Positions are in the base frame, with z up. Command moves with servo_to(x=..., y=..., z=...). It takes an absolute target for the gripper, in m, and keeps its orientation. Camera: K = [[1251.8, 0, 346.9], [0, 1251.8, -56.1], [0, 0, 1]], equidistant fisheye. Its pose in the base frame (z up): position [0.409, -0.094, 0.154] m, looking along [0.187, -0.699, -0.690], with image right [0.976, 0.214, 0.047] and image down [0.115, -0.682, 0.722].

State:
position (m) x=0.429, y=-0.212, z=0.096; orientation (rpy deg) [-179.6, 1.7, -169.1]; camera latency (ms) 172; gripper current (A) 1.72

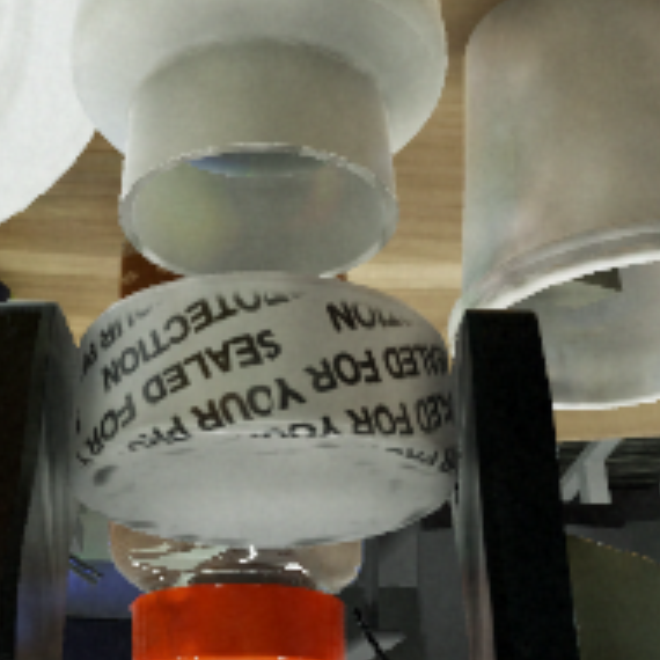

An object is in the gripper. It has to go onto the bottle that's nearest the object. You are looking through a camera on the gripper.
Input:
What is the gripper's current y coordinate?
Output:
-0.212 m
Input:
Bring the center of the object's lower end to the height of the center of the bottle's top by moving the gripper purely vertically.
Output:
servo_to(x=0.429, y=-0.212, z=0.081)
